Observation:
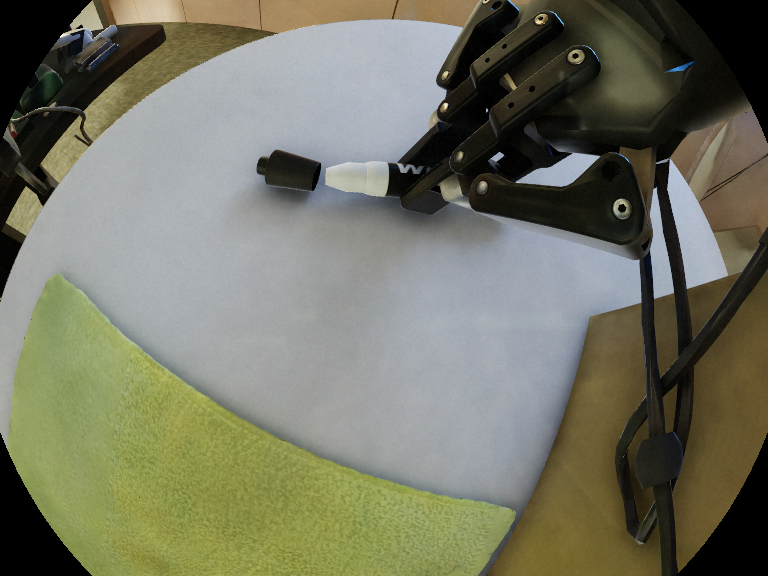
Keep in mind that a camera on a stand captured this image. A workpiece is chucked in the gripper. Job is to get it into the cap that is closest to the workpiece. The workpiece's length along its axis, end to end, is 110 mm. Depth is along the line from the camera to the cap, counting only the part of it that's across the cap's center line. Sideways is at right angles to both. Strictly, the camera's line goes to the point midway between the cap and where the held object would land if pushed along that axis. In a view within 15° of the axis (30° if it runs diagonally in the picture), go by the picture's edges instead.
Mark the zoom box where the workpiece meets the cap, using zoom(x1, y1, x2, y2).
zoom(290, 120, 450, 280)
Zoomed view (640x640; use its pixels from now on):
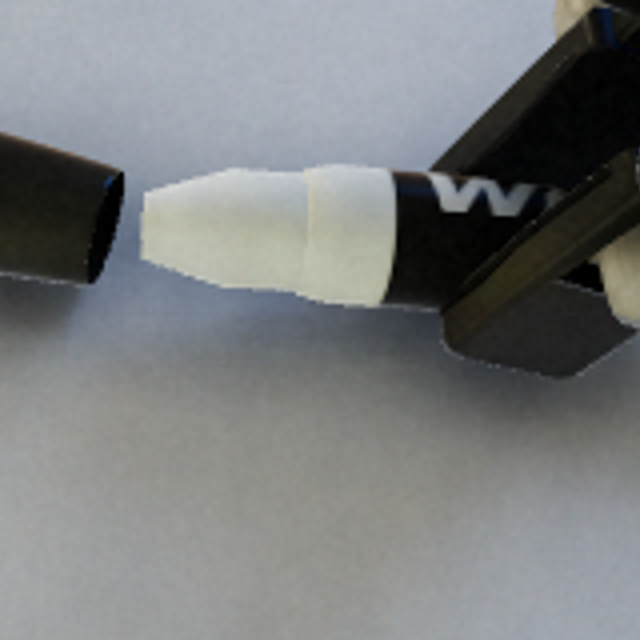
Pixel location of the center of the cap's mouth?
x=103, y=227
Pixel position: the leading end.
x=143, y=225
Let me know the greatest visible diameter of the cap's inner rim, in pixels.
118 px
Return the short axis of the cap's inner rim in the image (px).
22 px
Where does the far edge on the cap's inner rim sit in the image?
x=113, y=230
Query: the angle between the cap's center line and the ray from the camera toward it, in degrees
79°
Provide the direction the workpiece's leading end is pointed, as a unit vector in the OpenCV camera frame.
[-0.97, 0.01, -0.23]
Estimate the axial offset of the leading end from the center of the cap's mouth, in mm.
5 mm
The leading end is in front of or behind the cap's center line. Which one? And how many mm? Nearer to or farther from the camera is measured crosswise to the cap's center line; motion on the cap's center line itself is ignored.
Hard to tell from this view: somewhere between 6 mm in front and 5 mm behind. A closer look or another angle would help.
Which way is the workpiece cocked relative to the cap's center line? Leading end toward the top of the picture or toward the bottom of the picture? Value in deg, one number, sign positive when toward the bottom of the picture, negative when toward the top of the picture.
13
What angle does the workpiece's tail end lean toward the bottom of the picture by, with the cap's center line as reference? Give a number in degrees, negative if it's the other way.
-13
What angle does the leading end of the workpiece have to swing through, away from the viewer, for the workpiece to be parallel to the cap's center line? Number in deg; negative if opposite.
10
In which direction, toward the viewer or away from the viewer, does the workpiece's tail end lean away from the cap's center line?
away
